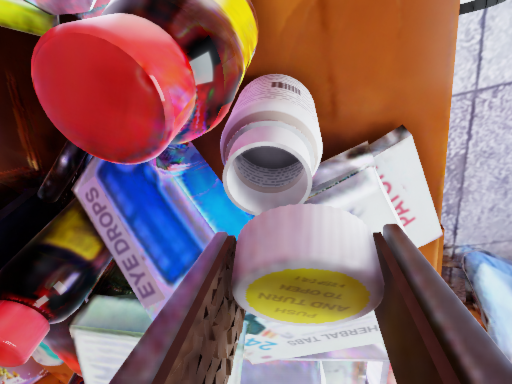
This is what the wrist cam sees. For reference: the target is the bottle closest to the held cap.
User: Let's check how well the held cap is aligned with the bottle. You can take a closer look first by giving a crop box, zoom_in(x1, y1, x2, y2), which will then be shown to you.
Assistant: zoom_in(190, 124, 450, 384)
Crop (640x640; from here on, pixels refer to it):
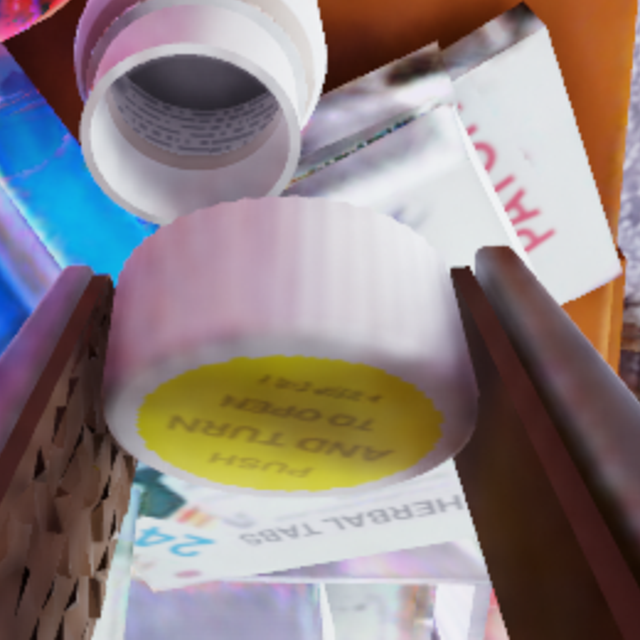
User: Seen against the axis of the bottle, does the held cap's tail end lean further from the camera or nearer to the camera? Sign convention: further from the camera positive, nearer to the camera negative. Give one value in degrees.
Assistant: 10.7
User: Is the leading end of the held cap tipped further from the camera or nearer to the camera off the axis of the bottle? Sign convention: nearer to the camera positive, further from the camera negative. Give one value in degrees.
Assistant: 10.7
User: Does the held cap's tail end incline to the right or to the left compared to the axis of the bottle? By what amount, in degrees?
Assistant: right, 1.0°
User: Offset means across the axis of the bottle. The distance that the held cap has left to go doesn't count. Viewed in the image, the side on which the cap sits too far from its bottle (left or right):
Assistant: Right
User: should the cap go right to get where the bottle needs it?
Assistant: no
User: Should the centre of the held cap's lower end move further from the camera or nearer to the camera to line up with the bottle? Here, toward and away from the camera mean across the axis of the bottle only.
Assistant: nearer
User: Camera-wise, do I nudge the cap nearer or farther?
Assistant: nearer
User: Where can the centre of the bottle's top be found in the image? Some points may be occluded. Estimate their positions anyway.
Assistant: (189, 144)
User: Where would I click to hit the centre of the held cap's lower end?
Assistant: (278, 306)
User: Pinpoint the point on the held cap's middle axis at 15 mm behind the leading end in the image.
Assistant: (284, 433)
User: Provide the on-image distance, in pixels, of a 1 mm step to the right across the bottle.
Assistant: 7.1
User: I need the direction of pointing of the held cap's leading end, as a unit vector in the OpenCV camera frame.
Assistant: [0.07, -0.71, 0.70]
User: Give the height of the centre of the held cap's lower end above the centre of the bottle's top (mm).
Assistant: 25 mm
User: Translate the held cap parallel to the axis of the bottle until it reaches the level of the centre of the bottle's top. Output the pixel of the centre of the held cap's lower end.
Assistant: (272, 177)
